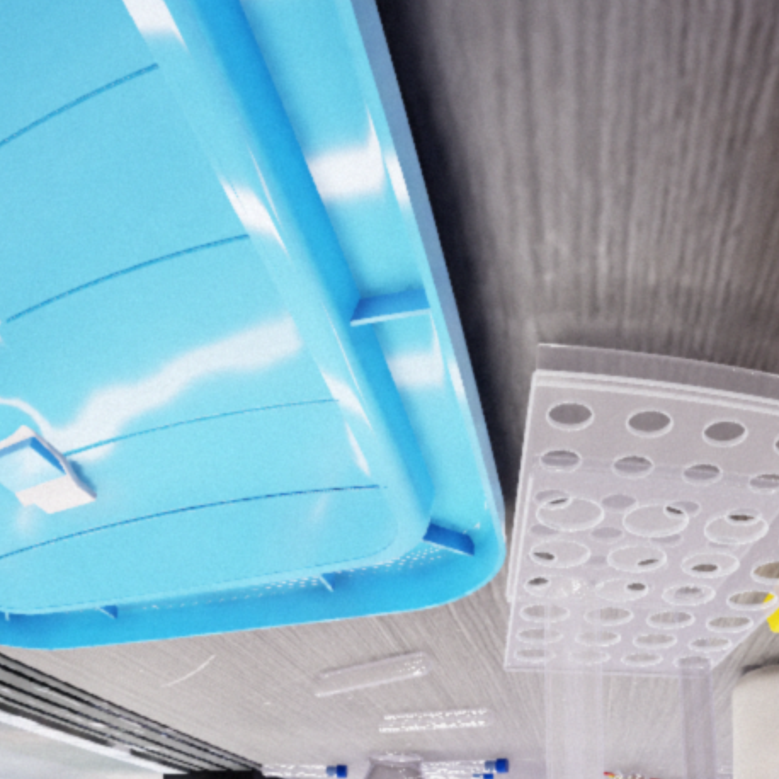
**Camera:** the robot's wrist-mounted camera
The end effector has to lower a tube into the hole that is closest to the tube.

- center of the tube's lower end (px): (571, 575)
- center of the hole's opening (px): (570, 515)
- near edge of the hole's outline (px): (570, 498)
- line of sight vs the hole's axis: 60°
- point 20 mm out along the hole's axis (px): (570, 600)
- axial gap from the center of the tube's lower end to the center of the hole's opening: 0.0137 m
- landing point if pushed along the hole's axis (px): (571, 519)
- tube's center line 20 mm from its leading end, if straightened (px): (571, 666)

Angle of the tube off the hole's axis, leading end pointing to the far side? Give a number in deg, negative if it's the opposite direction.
-15

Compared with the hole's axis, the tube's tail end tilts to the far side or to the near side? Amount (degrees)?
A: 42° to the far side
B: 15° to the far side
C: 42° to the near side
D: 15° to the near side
B

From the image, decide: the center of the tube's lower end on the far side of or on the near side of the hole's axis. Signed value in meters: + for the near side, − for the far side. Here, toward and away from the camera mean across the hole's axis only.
-0.0017
